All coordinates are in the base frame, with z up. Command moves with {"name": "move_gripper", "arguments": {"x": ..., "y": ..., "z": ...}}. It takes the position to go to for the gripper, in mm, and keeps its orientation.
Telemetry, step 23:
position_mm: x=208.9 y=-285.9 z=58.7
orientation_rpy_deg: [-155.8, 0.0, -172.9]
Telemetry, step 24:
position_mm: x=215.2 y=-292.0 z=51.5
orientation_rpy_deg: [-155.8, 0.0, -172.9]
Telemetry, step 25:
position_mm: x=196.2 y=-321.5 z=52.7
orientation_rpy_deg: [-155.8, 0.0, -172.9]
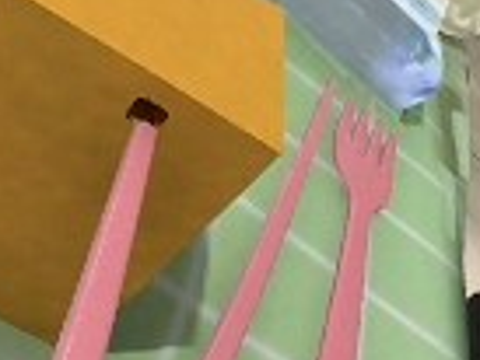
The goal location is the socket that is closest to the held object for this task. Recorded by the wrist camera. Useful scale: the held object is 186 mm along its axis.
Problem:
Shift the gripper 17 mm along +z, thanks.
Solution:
{"name": "move_gripper", "arguments": {"x": 196.2, "y": -321.5, "z": 69.7}}
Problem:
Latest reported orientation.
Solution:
[-155.8, 0.0, -172.9]
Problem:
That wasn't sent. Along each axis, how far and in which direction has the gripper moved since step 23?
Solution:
x=-12.7 y=-35.6 z=-6.0
